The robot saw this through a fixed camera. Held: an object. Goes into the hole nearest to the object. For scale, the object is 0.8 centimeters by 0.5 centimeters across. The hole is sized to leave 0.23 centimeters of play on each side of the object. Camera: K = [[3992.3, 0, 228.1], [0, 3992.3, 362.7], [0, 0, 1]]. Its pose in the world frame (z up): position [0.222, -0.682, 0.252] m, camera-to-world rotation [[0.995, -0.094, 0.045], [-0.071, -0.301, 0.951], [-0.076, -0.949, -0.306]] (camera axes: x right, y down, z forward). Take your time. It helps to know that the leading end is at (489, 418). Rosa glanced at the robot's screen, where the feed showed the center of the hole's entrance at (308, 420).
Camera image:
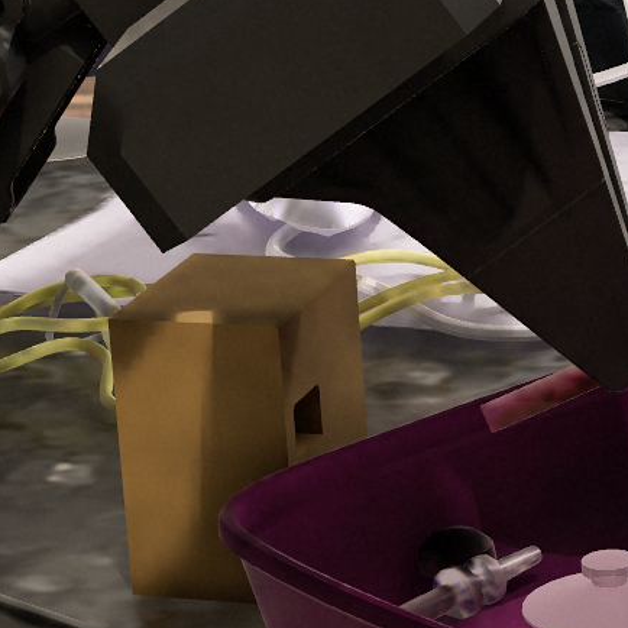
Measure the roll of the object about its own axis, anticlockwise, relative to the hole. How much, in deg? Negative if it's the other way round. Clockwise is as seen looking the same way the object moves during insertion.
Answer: -14

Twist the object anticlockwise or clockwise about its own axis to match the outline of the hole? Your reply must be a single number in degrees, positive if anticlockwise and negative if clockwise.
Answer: 14

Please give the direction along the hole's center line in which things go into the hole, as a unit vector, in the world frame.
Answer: [-0.90, 0.44, 0.00]

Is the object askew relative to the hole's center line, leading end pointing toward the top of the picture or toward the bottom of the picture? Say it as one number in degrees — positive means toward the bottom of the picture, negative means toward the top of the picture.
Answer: 26

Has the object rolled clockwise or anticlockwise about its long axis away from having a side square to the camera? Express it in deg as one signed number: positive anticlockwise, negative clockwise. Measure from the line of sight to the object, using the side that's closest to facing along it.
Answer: -1

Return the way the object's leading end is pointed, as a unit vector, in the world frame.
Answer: [-0.92, 0.15, -0.37]

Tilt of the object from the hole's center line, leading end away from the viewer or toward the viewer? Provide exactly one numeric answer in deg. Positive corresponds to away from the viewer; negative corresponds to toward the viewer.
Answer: -8

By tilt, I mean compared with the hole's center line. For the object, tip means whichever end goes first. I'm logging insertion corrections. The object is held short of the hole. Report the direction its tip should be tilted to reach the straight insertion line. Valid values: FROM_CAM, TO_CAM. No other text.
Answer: FROM_CAM

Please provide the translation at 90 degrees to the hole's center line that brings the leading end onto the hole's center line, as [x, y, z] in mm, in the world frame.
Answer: [-0.2, -0.5, -2.0]
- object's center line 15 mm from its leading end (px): (570, 383)
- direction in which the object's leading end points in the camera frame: [-0.89, 0.40, 0.22]
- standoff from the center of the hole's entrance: 32.9 mm
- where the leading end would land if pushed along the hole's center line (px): (308, 408)
